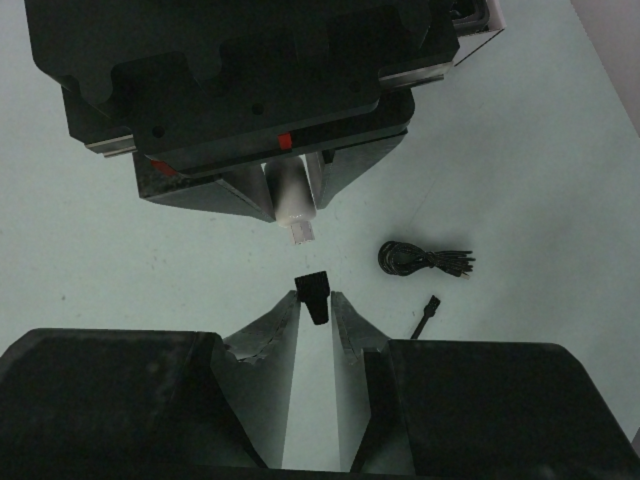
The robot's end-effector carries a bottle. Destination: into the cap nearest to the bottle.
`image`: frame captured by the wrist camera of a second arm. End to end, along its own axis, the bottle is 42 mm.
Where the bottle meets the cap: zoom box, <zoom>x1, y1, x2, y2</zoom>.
<zoom>220, 130, 390, 300</zoom>
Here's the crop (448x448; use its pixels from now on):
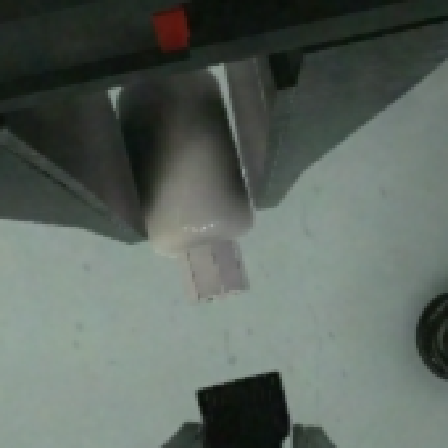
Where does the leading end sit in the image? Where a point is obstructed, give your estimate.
(219, 297)
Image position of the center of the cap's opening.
(237, 380)
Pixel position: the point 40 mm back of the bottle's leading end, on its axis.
(167, 93)
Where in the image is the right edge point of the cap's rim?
(272, 371)
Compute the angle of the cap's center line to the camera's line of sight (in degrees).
89°
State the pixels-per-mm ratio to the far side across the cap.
0.1
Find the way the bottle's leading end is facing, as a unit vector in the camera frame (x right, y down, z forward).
[0.25, 0.96, -0.09]
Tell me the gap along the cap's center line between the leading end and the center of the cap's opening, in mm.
15.5 mm
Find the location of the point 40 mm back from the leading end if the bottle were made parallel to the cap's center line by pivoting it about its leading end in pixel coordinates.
(171, 92)
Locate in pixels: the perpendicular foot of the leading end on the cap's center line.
(217, 298)
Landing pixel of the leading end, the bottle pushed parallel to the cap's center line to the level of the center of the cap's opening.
(239, 379)
